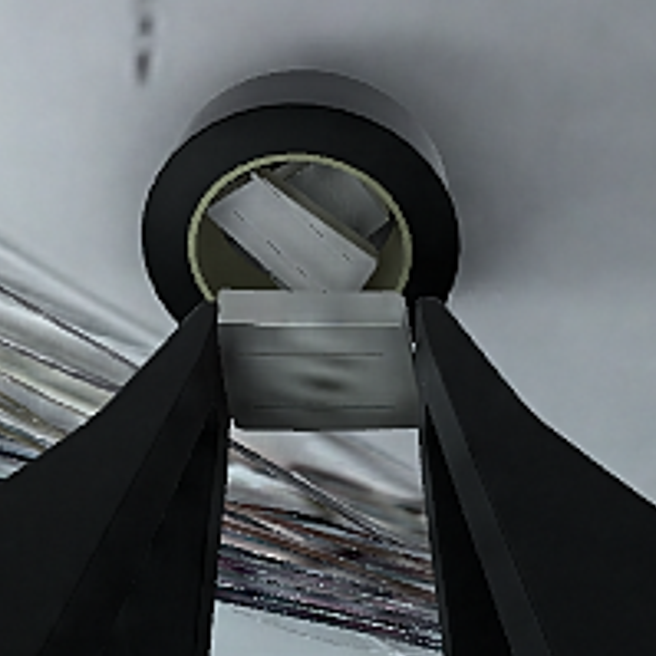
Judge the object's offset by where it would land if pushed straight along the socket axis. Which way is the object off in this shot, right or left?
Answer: It's off to the right.
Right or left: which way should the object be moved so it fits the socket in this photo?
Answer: left
